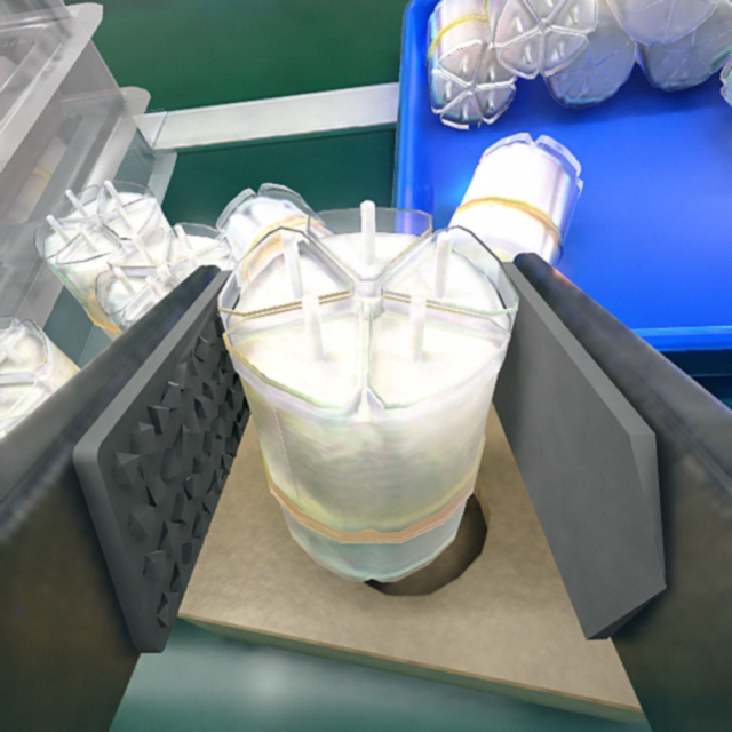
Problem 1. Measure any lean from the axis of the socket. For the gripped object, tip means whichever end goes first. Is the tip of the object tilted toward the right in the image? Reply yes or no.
no
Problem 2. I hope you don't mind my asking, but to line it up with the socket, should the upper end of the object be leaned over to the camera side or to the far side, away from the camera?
Camera side
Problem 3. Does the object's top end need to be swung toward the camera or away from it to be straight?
The top end needs to be swung toward the camera.
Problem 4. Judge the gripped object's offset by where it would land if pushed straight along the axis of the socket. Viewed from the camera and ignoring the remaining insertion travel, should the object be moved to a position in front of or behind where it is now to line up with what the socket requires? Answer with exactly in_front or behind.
behind
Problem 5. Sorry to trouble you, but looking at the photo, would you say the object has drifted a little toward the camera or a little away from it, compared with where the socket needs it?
toward
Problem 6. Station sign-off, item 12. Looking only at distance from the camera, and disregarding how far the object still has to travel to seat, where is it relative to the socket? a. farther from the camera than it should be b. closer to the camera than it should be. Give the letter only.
b
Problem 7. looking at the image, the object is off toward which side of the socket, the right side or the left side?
the left side
